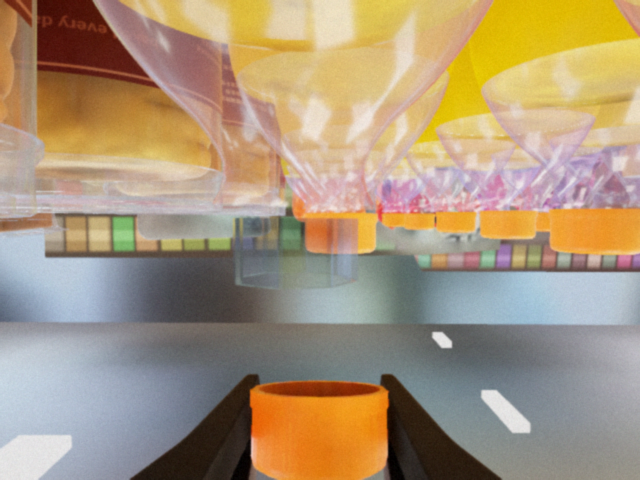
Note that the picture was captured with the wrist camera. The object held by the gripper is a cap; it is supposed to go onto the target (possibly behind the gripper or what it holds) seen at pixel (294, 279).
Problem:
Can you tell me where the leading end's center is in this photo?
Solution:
(319, 388)

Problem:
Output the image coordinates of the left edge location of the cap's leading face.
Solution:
(250, 388)

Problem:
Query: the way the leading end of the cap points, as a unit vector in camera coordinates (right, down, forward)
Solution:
[0.00, -0.98, 0.20]

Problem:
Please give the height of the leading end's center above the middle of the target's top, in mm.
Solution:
26.4

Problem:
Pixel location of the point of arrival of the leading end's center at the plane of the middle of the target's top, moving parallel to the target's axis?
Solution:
(320, 274)

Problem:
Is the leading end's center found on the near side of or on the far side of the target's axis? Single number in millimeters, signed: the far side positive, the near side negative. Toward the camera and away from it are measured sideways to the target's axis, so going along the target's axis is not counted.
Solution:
8.3

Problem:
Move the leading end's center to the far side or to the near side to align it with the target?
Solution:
near side

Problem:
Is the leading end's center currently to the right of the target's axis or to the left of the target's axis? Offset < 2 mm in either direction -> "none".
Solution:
right

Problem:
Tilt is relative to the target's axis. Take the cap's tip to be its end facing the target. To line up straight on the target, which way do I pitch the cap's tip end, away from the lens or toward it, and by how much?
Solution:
Toward the lens, 14.8°

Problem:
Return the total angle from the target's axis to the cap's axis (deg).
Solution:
14.8
